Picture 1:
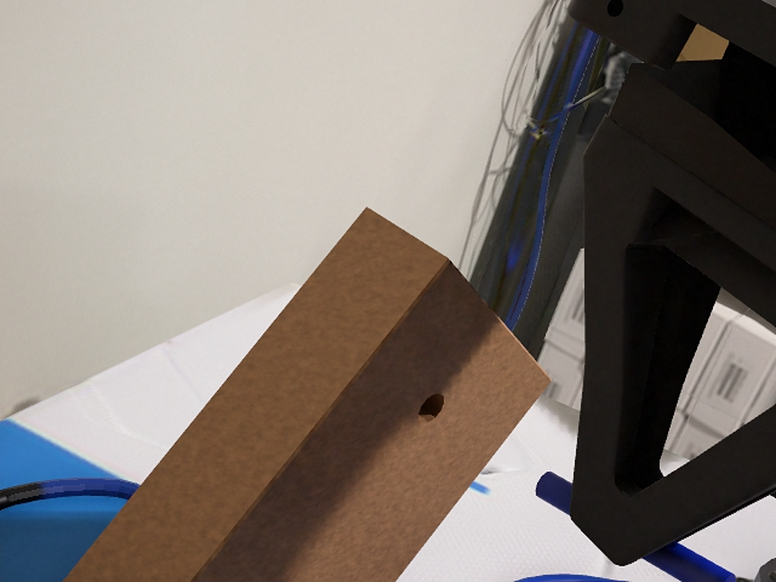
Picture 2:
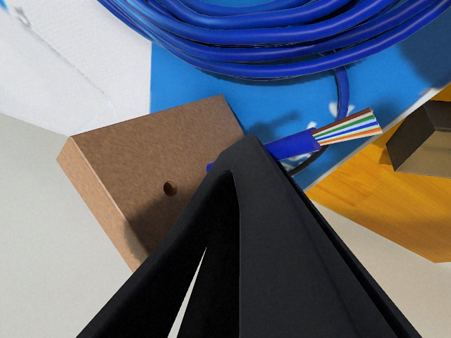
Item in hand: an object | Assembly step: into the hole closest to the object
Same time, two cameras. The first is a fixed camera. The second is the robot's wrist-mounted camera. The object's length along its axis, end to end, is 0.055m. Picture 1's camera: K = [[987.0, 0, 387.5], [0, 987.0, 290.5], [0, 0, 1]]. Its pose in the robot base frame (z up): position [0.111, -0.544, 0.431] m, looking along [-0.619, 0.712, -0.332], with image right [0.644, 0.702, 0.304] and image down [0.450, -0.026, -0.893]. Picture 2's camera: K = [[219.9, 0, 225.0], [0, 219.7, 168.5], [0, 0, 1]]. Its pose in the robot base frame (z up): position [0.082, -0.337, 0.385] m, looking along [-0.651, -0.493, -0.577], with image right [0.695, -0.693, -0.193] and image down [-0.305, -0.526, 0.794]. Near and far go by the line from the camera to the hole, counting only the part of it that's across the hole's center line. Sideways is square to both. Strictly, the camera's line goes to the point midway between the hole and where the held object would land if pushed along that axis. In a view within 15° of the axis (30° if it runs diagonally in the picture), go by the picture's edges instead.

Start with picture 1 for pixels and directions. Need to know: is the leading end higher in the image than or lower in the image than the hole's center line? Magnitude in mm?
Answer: higher, 2.0 mm
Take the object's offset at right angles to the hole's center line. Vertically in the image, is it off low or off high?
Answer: High
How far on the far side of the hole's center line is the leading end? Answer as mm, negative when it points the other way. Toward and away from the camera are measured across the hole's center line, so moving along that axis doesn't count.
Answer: 0.1
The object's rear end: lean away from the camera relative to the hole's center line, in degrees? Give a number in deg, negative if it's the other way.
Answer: -4
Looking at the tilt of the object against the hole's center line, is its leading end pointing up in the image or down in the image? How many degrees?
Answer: down, 7°
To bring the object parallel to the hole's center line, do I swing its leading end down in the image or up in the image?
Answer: up
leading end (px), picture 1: [544, 484]
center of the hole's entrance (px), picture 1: [431, 408]
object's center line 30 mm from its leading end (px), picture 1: [669, 555]
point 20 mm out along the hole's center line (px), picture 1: [493, 456]
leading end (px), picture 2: [212, 169]
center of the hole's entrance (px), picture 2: [170, 188]
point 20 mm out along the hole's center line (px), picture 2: [195, 177]
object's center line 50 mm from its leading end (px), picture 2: [350, 128]
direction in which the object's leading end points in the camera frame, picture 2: [-0.66, 0.19, 0.72]
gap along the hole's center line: 33.3 mm
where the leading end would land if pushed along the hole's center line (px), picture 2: [167, 190]
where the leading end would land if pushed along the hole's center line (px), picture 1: [436, 401]
